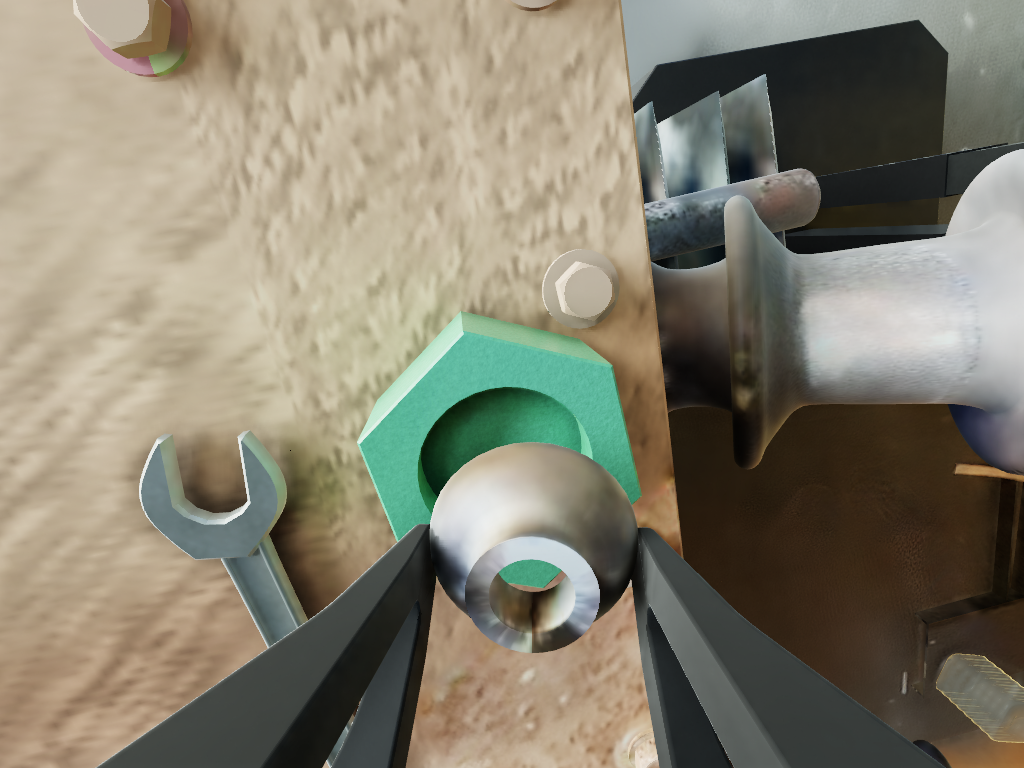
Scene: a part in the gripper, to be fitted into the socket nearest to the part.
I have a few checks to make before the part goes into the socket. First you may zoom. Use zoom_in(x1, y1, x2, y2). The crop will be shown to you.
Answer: zoom_in(270, 270, 630, 630)
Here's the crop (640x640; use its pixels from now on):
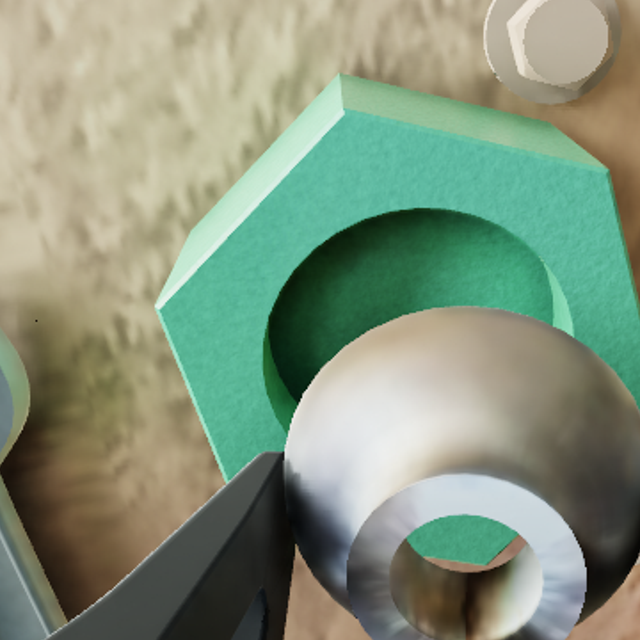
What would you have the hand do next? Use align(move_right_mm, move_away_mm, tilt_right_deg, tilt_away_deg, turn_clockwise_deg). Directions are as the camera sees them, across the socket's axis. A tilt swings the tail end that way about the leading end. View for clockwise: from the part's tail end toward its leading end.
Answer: align(-2.5, -3.6, 9, 3, 0)
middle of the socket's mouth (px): (421, 358)
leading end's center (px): (467, 467)
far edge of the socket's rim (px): (454, 489)
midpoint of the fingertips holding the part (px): (467, 495)
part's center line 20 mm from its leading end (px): (465, 579)
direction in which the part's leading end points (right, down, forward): [0.05, -0.26, 0.96]
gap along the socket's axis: 24 mm
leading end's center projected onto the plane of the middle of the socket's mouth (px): (443, 376)
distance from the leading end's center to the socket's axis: 4 mm
